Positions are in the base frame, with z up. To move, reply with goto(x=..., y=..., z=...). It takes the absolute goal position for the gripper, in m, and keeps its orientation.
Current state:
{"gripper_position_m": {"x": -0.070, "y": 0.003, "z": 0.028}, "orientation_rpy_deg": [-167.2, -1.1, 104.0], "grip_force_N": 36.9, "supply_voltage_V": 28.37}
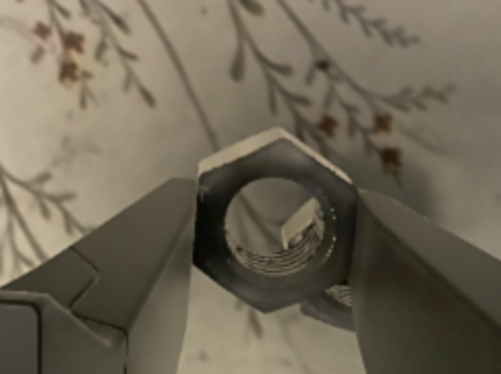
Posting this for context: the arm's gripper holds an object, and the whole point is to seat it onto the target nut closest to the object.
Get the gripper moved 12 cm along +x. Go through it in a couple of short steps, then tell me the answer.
Now at {"x": -0.070, "y": 0.003, "z": 0.028}
Move by {"x": 0.120, "y": 0.000, "z": 0.000}
x: -0.070 + 0.120 = 0.050
y: 0.003 + 0.000 = 0.003
z: 0.028 + 0.000 = 0.028
Final answer: goto(x=0.050, y=0.003, z=0.028)

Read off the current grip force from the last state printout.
36.9 N
